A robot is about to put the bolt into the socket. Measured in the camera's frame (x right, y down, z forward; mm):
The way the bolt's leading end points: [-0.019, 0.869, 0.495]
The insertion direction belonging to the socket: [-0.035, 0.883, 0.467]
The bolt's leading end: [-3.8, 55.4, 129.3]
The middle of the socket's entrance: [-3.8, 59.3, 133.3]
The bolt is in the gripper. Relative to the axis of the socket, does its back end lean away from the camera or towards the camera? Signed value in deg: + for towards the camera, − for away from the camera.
1.8

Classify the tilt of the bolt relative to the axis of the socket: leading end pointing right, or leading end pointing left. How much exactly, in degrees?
right, 0.9°

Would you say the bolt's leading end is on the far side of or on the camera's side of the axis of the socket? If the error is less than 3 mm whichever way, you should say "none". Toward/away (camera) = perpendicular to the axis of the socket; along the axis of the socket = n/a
none

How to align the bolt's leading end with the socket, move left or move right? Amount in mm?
right, 0.2 mm
